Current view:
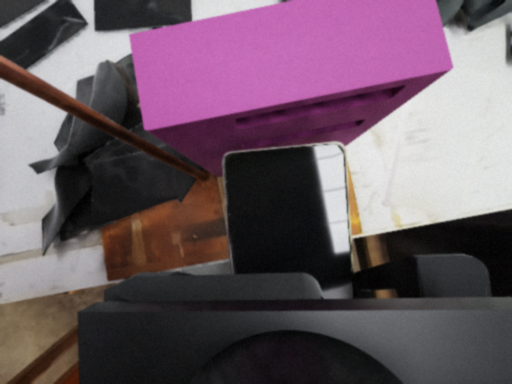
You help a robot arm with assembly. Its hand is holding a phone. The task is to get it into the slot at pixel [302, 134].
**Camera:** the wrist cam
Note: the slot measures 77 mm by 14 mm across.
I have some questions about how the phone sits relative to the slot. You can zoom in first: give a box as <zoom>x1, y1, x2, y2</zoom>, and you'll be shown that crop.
<zoom>140, 74, 450, 384</zoom>
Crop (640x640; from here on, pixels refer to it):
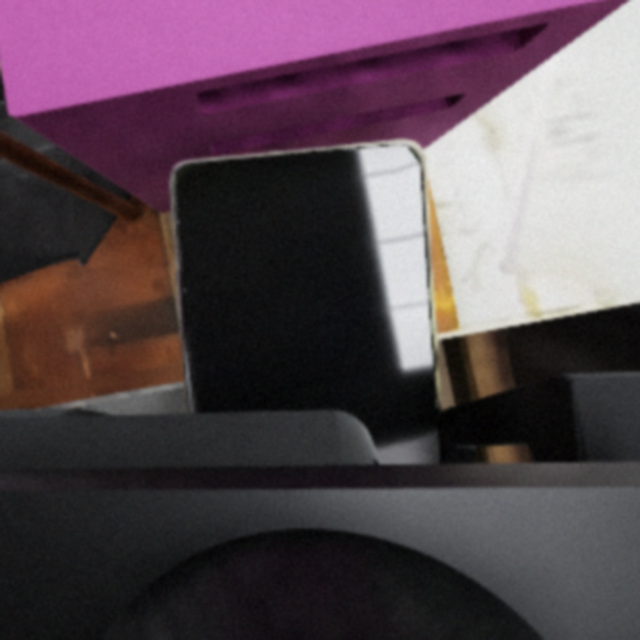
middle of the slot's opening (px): (334, 125)
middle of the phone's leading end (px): (290, 150)
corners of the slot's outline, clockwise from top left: (208, 143), (469, 91), (449, 108), (213, 155)
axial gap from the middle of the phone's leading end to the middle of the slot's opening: 5.5 mm
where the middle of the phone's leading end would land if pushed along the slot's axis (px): (286, 133)
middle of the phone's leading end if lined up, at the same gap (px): (338, 142)
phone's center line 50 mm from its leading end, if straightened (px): (323, 314)
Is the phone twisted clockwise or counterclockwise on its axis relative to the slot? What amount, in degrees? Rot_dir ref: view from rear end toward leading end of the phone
counterclockwise, 7°
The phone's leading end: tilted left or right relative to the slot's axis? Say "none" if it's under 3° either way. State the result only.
right
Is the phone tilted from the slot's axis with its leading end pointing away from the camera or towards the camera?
towards
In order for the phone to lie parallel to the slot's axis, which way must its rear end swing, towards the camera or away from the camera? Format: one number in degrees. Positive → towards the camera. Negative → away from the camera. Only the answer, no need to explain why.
5
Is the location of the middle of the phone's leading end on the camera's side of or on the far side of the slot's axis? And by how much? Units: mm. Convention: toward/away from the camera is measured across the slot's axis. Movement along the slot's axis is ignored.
Can't tell exactly from this view: probably between 11.0 mm to the camera's side and 1.0 mm to the camera's side. I'd look again from closer, or from another side.
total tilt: 9°
